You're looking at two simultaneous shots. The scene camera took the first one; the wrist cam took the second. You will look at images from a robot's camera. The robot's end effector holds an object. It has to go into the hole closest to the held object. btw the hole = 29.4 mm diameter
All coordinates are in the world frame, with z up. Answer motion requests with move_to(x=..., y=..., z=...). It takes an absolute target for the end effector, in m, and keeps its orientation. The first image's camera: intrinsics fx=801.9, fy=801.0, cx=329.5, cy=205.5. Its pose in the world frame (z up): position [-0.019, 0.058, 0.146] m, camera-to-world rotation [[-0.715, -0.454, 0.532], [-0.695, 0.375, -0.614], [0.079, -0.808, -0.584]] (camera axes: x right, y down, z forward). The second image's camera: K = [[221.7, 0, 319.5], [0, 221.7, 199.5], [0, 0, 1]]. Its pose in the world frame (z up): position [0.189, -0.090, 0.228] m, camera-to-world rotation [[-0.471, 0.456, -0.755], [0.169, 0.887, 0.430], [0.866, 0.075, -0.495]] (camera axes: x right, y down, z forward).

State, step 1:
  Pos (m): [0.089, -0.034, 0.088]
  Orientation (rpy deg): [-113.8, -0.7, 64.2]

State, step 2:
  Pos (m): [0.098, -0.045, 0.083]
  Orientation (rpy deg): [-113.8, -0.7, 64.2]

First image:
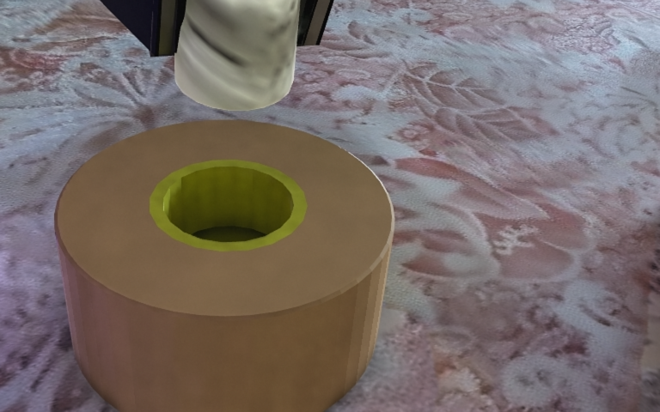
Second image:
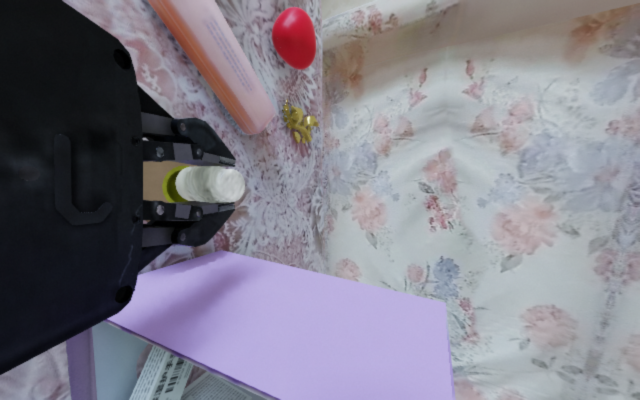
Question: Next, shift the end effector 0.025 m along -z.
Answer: move_to(x=0.098, y=-0.045, z=0.058)
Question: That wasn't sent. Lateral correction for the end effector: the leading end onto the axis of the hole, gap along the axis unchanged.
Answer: move_to(x=0.091, y=-0.038, z=0.083)
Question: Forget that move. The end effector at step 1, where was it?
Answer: [0.089, -0.034, 0.088]
